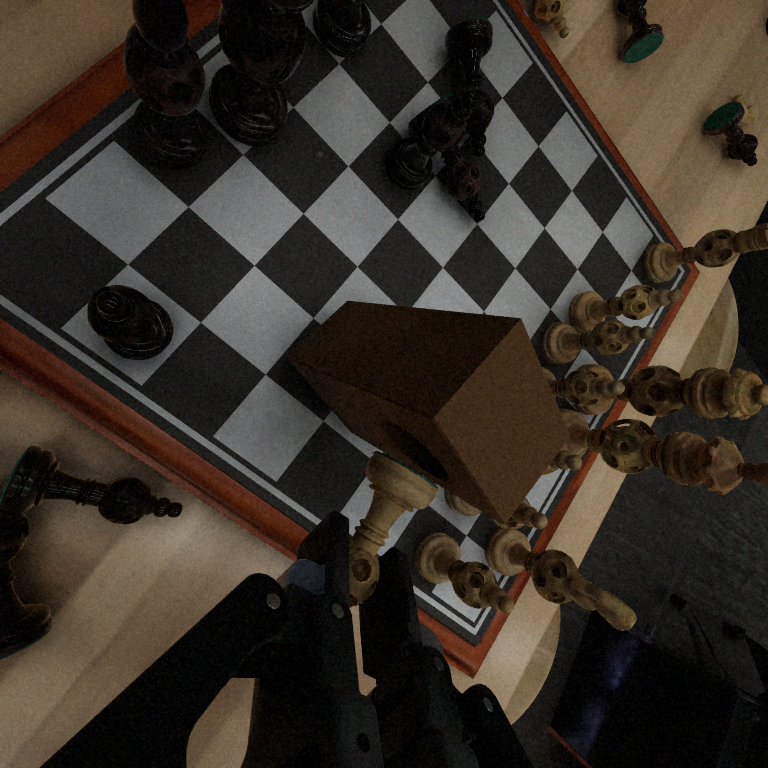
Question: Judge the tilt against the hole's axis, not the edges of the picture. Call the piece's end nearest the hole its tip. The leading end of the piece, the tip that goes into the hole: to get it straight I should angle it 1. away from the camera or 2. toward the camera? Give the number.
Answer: 1

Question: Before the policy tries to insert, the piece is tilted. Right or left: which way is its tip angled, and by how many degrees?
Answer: Left, 11.9 degrees

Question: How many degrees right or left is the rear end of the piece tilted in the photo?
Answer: 11.9° right.

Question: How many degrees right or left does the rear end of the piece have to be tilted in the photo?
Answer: 11.9° left.

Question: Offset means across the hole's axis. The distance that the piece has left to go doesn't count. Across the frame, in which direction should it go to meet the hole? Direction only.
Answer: left

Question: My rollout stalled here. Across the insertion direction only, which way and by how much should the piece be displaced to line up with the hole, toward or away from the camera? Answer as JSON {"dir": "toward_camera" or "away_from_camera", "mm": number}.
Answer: {"dir": "toward_camera", "mm": 3.4}
